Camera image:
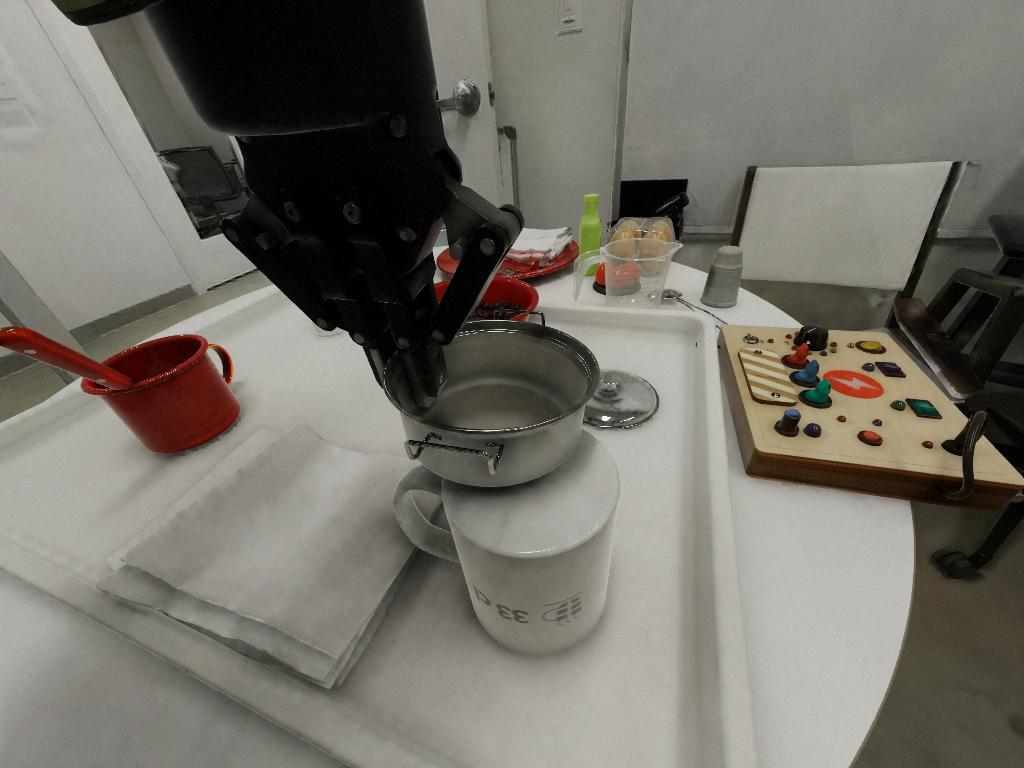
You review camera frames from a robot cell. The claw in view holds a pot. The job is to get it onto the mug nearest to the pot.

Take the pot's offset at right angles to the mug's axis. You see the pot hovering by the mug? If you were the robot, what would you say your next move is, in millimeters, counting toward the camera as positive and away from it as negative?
+30.8 mm
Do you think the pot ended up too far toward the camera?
No
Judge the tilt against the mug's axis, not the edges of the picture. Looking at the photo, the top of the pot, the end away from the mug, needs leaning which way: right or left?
left
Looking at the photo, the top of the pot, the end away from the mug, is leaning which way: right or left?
right
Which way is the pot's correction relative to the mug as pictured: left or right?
Right
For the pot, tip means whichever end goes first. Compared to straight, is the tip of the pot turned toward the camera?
Yes
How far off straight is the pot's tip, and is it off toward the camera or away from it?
2°, toward the camera
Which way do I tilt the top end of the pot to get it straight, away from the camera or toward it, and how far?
Toward the camera, 2 degrees
